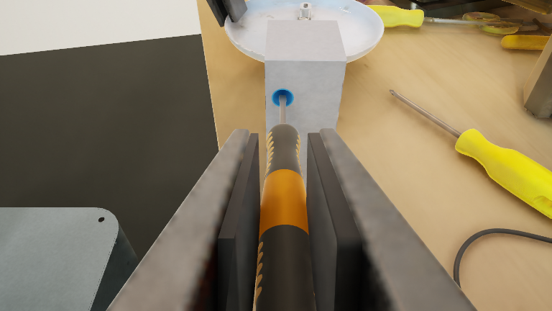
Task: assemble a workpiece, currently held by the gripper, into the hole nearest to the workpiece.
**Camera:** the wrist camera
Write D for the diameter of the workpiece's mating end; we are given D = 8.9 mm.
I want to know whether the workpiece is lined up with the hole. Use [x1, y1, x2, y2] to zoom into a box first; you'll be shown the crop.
[220, 50, 320, 150]
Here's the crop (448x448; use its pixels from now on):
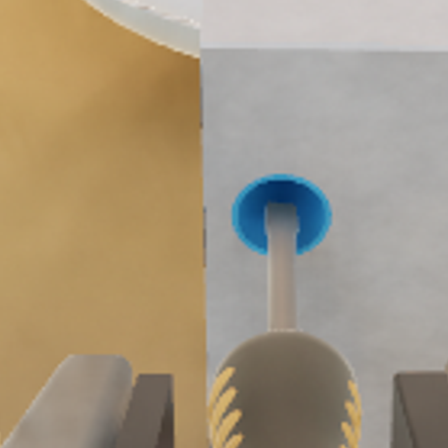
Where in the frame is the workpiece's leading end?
x=281, y=206
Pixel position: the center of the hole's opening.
x=281, y=216
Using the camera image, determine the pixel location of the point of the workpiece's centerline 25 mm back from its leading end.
x=283, y=308
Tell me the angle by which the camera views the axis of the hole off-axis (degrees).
35
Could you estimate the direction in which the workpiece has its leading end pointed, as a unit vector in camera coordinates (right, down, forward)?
[0.01, -0.53, 0.85]
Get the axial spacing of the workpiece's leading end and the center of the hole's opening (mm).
0.8
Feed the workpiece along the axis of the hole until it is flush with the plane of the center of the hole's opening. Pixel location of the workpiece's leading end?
x=281, y=201
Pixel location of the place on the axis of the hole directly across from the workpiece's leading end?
x=281, y=221
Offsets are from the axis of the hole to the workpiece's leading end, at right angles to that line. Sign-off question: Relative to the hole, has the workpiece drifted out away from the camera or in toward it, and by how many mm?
In toward the camera, 2.0 mm
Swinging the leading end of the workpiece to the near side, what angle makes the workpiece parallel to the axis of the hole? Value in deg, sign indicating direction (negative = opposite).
11
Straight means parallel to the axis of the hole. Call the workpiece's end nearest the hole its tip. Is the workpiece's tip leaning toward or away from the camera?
It's leaning away from the camera.
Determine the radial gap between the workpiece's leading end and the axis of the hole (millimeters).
2.0
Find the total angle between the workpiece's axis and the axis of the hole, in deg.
12
